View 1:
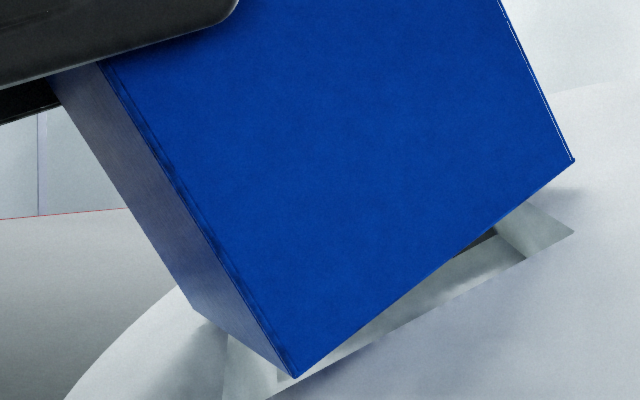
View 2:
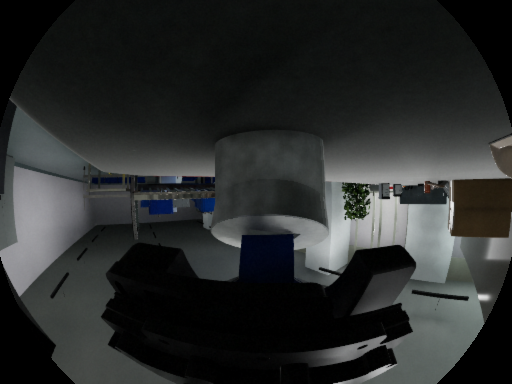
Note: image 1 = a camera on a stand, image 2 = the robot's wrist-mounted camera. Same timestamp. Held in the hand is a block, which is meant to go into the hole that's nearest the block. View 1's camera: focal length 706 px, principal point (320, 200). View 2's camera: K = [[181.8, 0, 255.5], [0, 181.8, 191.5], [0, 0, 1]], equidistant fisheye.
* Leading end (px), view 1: (360, 245)
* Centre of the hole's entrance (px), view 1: (365, 264)
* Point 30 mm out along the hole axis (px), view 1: (261, 76)
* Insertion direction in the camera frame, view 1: [0.47, 0.85, 0.24]
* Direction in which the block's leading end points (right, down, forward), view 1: [0.48, 0.85, 0.23]
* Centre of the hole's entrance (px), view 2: (269, 238)
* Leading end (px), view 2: (270, 241)
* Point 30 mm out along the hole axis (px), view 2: (268, 270)
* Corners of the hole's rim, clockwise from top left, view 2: (250, 228), (301, 233), (284, 246), (243, 242)
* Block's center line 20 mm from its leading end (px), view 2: (269, 262)
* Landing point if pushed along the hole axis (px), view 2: (270, 239)
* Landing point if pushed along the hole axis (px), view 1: (369, 260)

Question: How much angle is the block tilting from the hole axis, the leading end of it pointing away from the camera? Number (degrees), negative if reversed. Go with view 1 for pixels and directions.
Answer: -1

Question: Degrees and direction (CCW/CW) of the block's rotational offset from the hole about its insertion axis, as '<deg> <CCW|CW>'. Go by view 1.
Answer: 22 CCW

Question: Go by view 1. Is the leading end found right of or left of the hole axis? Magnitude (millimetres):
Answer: 0.7 mm right

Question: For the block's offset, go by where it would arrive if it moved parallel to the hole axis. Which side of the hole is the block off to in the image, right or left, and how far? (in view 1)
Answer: Right, 0.7 mm

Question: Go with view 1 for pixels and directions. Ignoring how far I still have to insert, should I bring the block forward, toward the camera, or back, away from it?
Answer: I should bring it forward.

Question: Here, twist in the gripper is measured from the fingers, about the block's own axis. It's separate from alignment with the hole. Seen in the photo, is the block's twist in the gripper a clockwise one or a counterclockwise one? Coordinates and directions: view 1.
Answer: It's a counterclockwise twist.

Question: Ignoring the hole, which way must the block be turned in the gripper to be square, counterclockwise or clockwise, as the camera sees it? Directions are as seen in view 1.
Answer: It must be turned clockwise in the gripper.

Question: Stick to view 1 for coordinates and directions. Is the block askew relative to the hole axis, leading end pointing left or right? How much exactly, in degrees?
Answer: 0 deg

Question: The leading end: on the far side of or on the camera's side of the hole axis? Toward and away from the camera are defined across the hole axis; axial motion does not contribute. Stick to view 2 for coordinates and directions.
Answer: Far side

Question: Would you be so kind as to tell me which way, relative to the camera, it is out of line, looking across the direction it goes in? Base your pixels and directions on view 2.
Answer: Away from the camera

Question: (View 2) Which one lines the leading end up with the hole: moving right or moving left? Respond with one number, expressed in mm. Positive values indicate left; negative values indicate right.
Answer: 0.7

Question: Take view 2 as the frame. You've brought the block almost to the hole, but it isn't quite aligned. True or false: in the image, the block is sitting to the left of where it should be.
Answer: False
